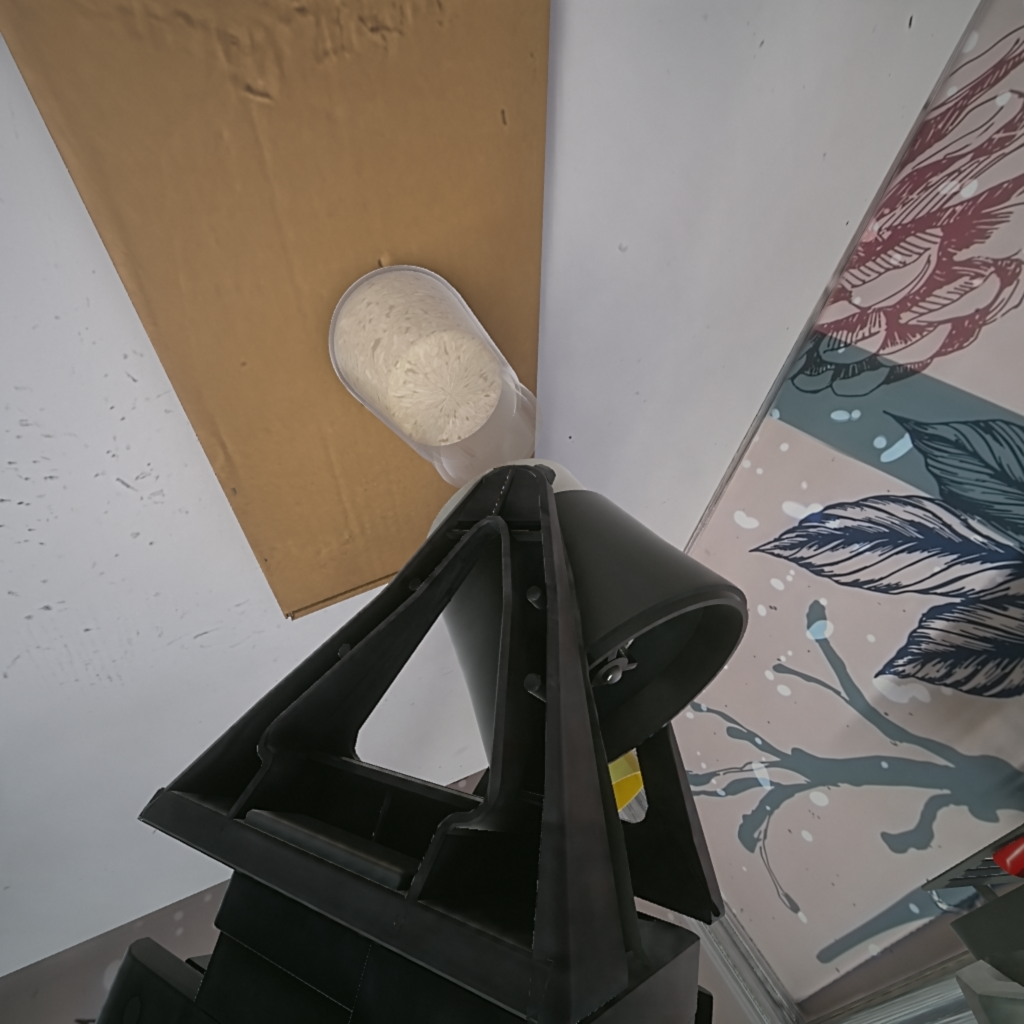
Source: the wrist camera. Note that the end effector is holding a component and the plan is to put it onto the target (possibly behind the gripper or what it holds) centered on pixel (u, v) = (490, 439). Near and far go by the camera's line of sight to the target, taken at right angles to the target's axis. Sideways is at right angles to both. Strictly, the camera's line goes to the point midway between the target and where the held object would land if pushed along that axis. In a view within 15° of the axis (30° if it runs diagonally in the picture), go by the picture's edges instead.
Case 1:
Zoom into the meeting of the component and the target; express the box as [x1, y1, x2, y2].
[90, 220, 670, 800]
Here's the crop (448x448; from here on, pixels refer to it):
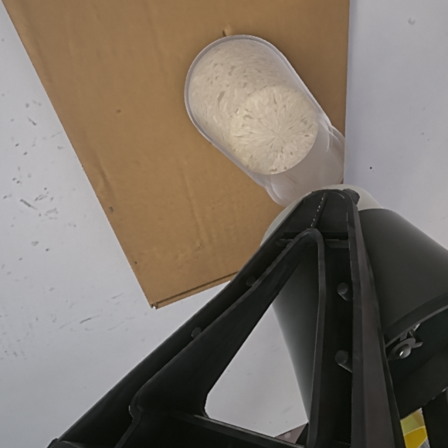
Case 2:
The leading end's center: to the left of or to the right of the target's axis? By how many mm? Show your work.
Leading end at [320, 240], target at [309, 169]
Gap along the axis ≈ 38.9 mm
Pushed straight on, it lands at [275, 181]
Its miss has a component of 33.4 px to the left
Scale that way ≈ 2.4 px/mm
Offset = 33.4 / 2.4 = 13.9 mm
Final answer: 13.9 mm left
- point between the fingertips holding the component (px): [371, 248]
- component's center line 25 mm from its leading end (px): [358, 290]
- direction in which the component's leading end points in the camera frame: [-0.48, -0.61, 0.64]
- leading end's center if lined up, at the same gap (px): [358, 223]
